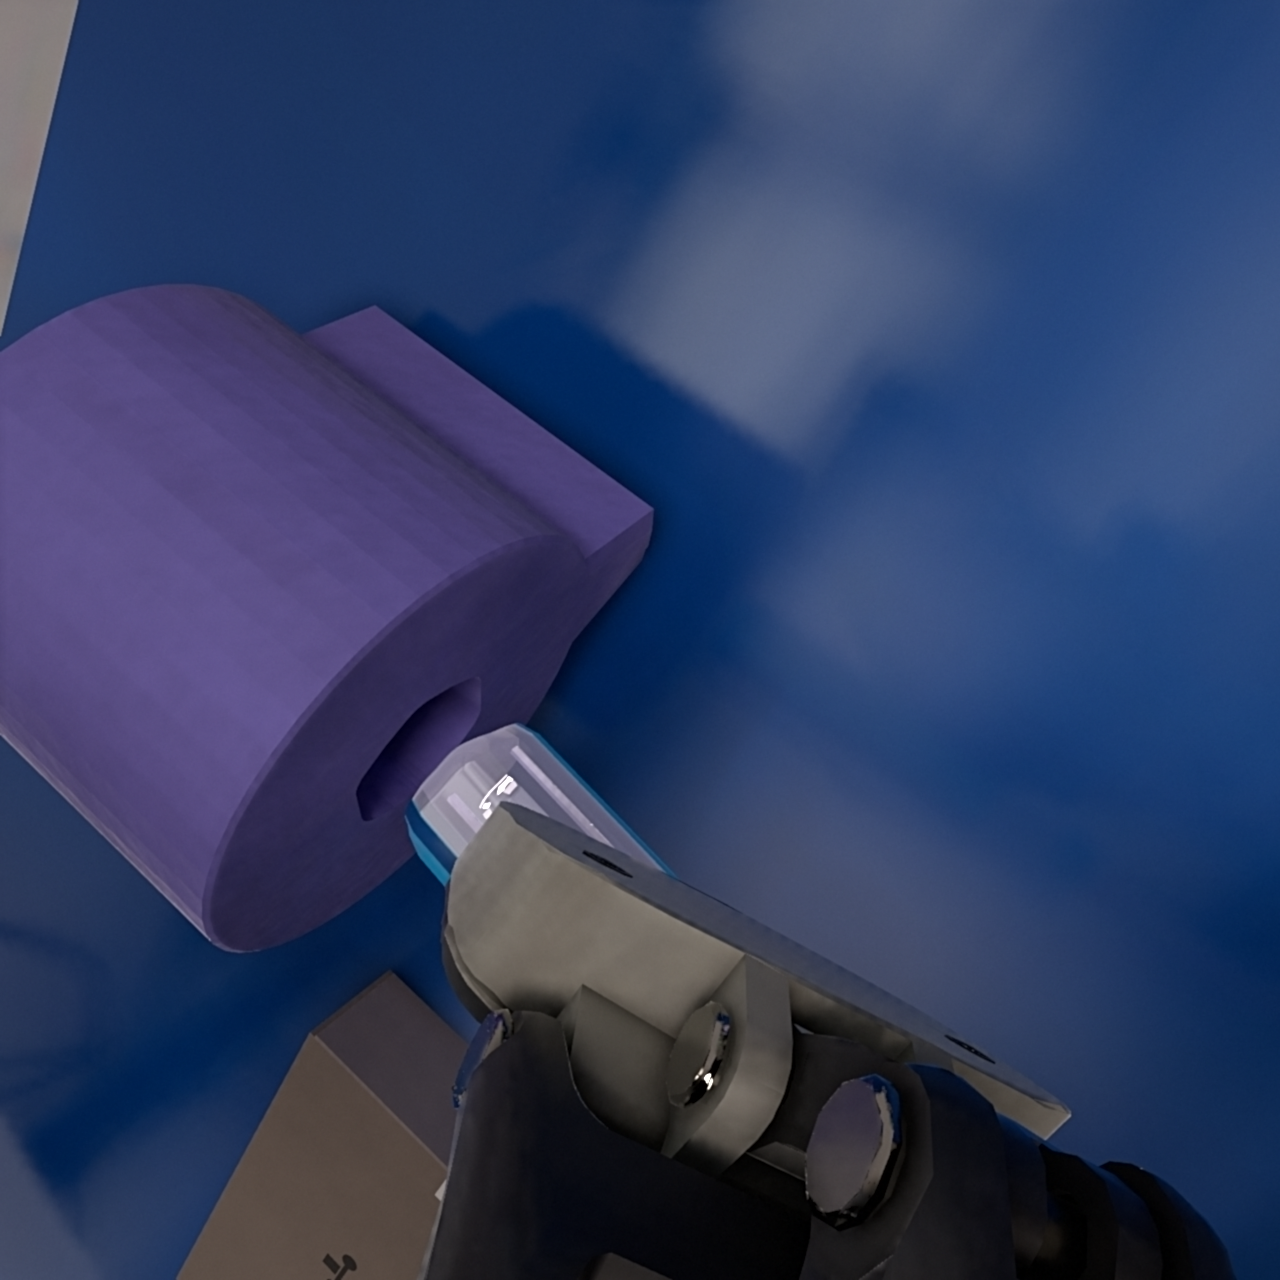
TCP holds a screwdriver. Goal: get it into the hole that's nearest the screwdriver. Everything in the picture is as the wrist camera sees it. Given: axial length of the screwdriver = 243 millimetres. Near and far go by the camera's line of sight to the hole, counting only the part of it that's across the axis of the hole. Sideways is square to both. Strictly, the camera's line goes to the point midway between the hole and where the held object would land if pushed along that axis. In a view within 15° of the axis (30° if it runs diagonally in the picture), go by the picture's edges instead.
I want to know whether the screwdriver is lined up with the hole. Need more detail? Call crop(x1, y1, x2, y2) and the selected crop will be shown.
crop(320, 580, 580, 840)
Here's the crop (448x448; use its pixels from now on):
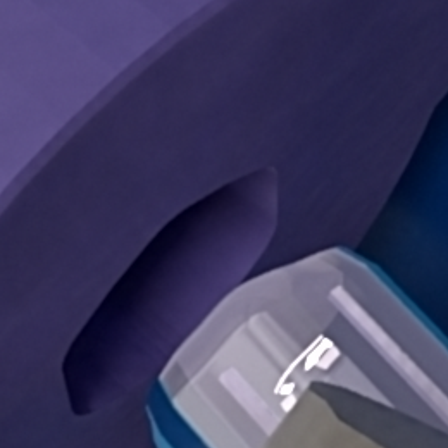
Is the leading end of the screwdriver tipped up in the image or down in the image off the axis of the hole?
Up
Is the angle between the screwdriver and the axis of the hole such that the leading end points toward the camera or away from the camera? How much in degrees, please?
Away, 5.4°
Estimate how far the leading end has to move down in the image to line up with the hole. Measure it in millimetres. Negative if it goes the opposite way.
1
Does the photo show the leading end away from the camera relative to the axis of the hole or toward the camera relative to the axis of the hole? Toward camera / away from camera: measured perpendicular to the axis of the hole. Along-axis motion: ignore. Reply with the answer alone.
Away
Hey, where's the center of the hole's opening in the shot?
(176, 291)
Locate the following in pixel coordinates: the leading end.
(237, 329)
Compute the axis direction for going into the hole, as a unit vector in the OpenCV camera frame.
[-0.77, -0.59, 0.24]
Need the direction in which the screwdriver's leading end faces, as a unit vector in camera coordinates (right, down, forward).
[-0.68, -0.64, 0.35]
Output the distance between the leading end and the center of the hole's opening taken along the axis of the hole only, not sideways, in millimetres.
5 mm
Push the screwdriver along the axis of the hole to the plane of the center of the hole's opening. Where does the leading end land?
(188, 287)
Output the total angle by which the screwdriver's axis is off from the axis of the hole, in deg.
8.5°
